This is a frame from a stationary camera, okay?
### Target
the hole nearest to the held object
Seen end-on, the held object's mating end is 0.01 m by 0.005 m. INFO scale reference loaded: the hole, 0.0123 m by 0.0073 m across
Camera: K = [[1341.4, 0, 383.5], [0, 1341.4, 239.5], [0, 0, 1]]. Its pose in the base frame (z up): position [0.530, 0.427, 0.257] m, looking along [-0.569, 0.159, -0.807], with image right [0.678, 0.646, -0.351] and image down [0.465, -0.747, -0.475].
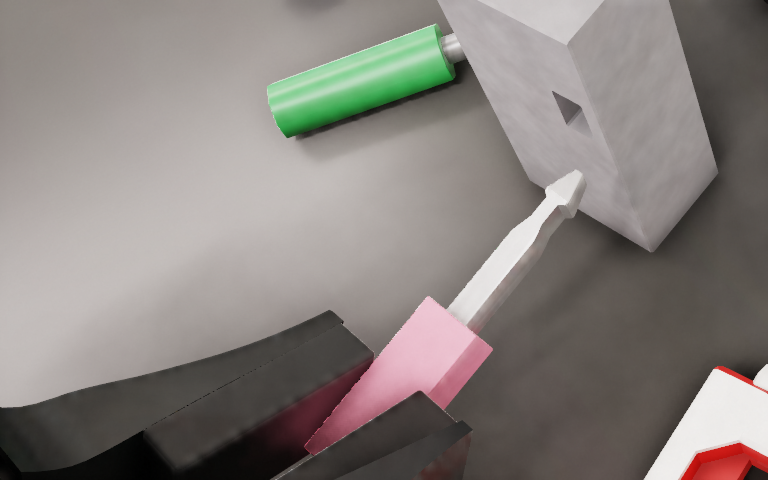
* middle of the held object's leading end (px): (581,176)
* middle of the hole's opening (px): (573,116)
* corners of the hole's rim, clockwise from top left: (551,90), (580,106), (595,141), (566,125)
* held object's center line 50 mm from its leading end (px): (411,383)
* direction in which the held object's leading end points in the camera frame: [0.64, -0.77, 0.01]
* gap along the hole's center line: 9.4 mm
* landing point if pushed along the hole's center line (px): (613,139)

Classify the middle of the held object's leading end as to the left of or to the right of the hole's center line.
right

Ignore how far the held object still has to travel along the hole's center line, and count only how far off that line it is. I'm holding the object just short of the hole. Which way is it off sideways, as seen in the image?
Right.

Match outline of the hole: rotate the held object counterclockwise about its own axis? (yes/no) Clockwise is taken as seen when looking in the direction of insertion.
yes

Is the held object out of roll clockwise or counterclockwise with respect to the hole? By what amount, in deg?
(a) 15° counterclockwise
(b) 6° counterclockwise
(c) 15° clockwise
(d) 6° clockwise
c

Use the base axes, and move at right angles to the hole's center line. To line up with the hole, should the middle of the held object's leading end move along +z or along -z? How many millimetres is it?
+z, 0.8 mm

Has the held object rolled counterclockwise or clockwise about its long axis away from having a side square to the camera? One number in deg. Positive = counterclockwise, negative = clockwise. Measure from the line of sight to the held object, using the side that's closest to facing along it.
16

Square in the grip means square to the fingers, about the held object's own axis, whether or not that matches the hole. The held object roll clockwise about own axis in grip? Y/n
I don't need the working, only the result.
yes

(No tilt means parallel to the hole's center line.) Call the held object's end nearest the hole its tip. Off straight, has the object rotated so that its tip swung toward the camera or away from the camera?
Toward the camera

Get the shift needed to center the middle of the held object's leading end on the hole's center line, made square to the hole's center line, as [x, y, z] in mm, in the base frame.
[-9.5, 0.0, 0.8]

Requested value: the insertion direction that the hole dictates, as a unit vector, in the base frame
[0.00, 1.00, 0.00]

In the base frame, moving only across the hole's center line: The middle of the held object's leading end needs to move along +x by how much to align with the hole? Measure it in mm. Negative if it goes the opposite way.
-9.5

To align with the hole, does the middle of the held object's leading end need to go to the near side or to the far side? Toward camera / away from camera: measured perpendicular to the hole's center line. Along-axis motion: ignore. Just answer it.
far side

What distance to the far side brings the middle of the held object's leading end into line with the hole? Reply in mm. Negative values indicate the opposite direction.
4.3
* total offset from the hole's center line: 9.5 mm
